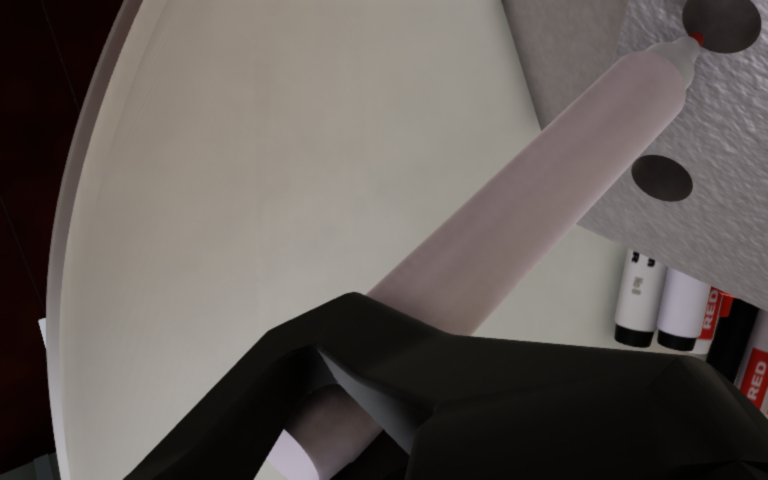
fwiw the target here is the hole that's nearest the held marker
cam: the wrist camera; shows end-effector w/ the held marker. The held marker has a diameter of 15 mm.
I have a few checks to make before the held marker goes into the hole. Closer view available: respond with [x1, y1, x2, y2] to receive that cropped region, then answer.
[418, 0, 768, 350]
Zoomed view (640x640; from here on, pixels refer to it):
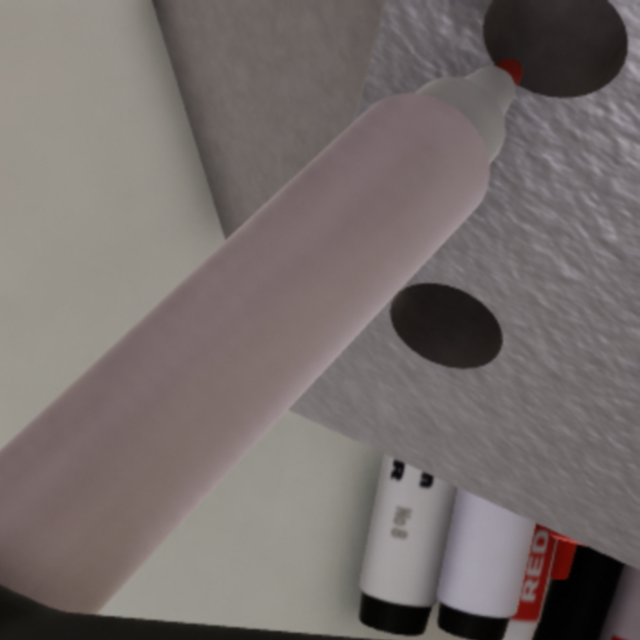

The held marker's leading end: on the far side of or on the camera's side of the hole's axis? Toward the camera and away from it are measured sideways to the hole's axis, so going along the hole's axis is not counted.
Far side

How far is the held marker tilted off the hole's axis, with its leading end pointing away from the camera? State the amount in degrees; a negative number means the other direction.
8

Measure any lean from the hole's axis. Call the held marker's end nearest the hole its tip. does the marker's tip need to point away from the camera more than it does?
no
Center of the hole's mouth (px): (553, 38)
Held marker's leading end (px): (516, 64)
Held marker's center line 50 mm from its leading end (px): (290, 288)
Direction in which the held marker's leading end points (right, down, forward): [0.63, -0.55, 0.55]
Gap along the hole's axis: 0.0031 m
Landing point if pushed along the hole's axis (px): (526, 48)
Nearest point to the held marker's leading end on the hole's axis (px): (543, 55)
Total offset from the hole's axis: 0.0034 m
